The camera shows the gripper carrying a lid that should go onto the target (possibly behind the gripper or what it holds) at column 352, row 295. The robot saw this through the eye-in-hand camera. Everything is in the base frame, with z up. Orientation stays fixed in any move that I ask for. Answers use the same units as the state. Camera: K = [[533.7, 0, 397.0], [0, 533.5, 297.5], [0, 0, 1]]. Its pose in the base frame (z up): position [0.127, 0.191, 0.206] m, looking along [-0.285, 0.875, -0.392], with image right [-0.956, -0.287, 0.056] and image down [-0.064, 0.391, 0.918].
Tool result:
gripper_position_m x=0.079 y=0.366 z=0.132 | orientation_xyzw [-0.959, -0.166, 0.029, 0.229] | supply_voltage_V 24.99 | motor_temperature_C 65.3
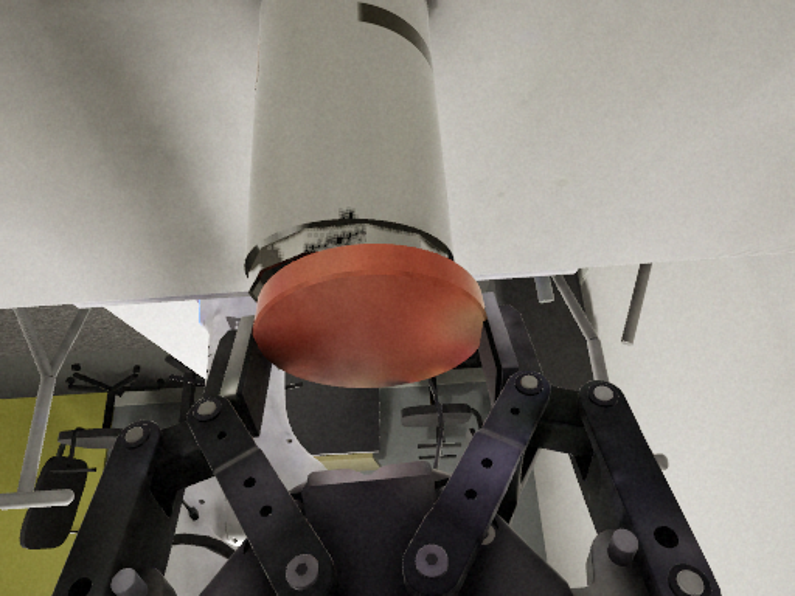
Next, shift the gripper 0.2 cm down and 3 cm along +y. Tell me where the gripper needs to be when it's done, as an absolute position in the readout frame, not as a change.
x=0.079 y=0.396 z=0.130
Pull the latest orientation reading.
[-0.959, -0.166, 0.029, 0.229]
